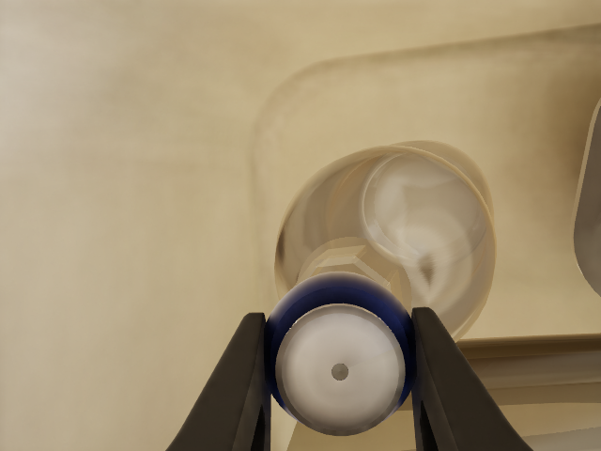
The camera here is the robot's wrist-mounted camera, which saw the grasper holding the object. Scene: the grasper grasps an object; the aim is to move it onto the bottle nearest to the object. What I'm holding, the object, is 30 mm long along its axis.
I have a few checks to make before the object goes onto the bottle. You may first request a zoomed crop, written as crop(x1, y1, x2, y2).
crop(200, 170, 470, 440)
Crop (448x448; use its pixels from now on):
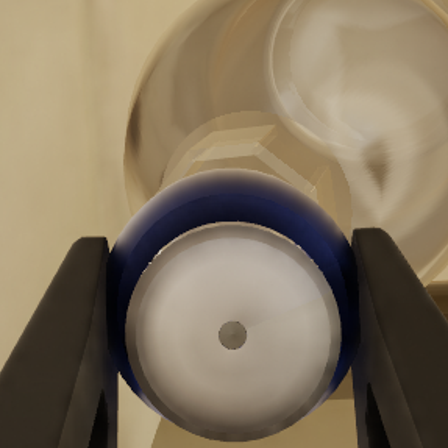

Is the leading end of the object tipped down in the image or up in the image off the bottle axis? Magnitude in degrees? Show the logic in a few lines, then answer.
Leading end at [231, 286]
30 mm back along its center line: [232, 335]
If it were straight, that would be at [159, 391]
The difference has a component of 58.9 px up in the image
At about 11.27 px/mm, that's 58.9 / 11.27 = 5.2 mm
Its back end leans asin(5.2 / 30) = 10° that way, so its leading end points down in the image
=> Down, 10°

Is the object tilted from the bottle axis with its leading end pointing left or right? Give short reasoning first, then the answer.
Leading end at [231, 286]
30 mm back along its center line: [232, 335]
If it were straight, that would be at [159, 391]
The difference has a component of 70.4 px right
At about 11.51 px/mm, that's 70.4 / 11.51 = 6.1 mm
Its back end leans asin(6.1 / 30) = 12° that way, so its leading end points left
=> Left

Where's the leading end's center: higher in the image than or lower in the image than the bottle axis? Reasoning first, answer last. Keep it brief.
Leading end at [231, 286], bottle at [235, 230]
Gap along the axis ≈ 4.0 mm
Pushed straight on, it lands at [238, 276]
Its miss has a component of 45.5 px down in the image
Scale that way ≈ 8.48 px/mm
Offset = 45.5 / 8.48 = 5.4 mm
=> Lower
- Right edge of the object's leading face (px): [350, 293]
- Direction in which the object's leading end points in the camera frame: [0.05, 0.04, 1.00]
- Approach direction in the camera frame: [0.26, -0.13, 0.96]
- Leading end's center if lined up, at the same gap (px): [228, 239]
